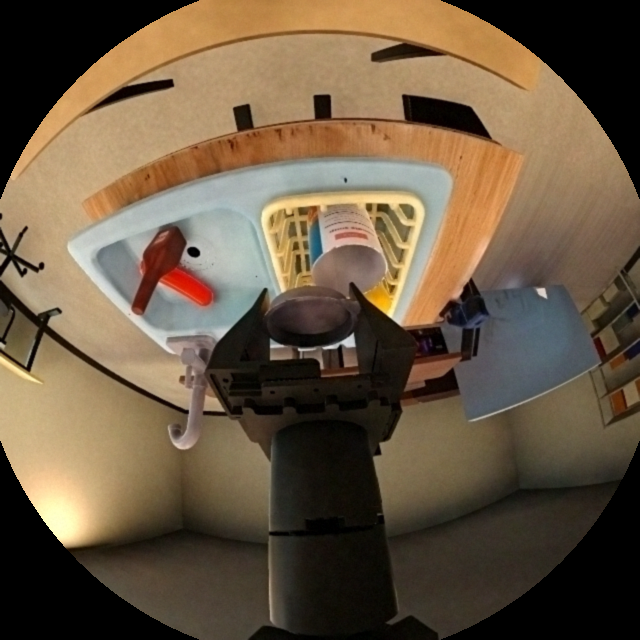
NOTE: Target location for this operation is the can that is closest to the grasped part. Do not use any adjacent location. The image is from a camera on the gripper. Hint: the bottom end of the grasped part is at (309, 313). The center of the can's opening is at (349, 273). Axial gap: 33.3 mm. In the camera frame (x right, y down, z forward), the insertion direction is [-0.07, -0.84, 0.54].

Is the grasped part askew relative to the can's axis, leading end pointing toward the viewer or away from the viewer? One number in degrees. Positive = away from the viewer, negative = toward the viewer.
0
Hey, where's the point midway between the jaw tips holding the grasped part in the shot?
(310, 291)
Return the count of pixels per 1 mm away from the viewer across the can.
0.9
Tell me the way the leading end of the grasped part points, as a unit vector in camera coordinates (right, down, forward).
[-0.06, -0.83, 0.55]
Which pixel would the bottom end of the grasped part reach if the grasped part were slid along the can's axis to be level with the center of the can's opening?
(308, 279)
